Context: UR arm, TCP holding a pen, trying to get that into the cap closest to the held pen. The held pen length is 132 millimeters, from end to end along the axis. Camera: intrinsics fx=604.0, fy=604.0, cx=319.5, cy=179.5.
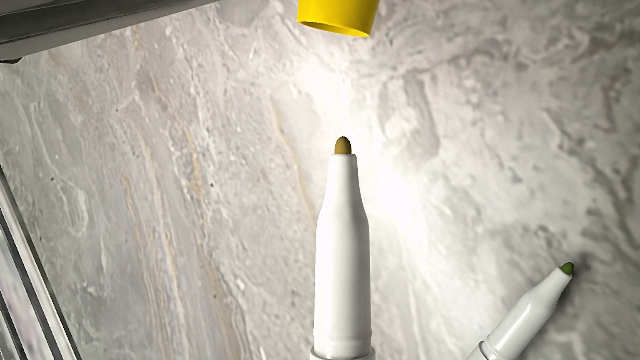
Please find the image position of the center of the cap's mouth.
(333, 29)
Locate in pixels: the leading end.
(343, 135)
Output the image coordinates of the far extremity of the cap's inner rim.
(333, 32)
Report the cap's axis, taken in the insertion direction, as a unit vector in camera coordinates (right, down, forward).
[0.19, -0.97, -0.14]
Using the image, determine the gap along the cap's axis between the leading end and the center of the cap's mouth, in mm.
14.9 mm
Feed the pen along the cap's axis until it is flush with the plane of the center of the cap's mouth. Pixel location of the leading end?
(363, 35)
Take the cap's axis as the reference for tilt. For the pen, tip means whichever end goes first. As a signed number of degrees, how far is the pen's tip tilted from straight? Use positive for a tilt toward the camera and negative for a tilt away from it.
-5°
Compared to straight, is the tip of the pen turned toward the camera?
No
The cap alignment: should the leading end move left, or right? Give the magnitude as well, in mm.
left, 4.4 mm
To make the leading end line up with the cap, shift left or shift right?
left
